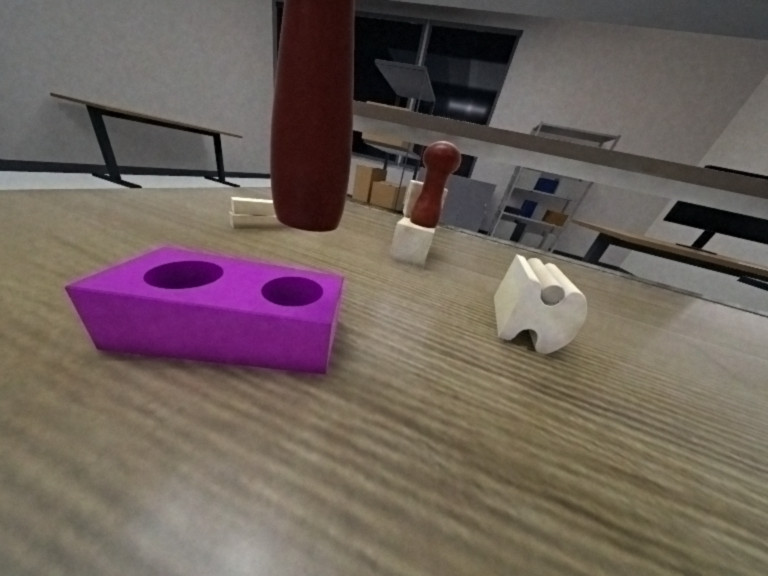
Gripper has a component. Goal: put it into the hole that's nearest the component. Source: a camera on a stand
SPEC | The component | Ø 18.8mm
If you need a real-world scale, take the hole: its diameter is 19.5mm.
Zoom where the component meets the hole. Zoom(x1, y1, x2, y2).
zoom(110, 0, 530, 420)
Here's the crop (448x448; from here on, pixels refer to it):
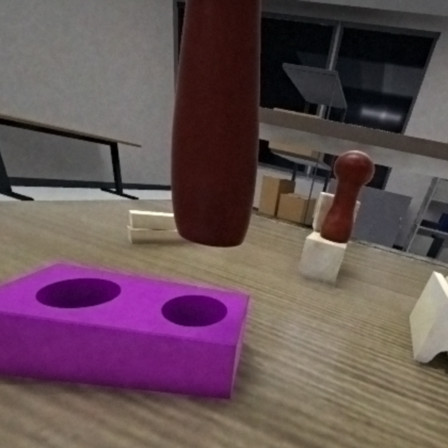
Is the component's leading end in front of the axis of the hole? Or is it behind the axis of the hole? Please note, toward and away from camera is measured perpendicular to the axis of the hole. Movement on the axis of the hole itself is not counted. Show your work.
Leading end at [211, 237], hole at [195, 309]
Gap along the axis ≈ 24.5 mm
Pushed straight in, it lands at [207, 315]
Its miss has a component of 6.3 px toward the viewer
Scale that way ≈ 1.67 px/mm
Offset = 6.3 / 1.67 = 3.8 mm
Answer: In front
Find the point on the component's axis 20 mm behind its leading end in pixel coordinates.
[217, 149]
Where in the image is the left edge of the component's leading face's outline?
[176, 232]
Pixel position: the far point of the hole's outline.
[197, 295]
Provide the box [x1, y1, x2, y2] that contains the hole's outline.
[161, 295, 227, 326]
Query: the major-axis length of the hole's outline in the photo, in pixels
66 px
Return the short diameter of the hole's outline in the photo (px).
32 px
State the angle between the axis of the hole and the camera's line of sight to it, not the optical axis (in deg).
59°
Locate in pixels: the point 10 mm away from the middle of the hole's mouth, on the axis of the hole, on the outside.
[196, 280]
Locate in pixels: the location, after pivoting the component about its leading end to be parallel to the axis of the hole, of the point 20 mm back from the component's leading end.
[216, 149]
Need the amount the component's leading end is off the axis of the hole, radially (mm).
5.2 mm
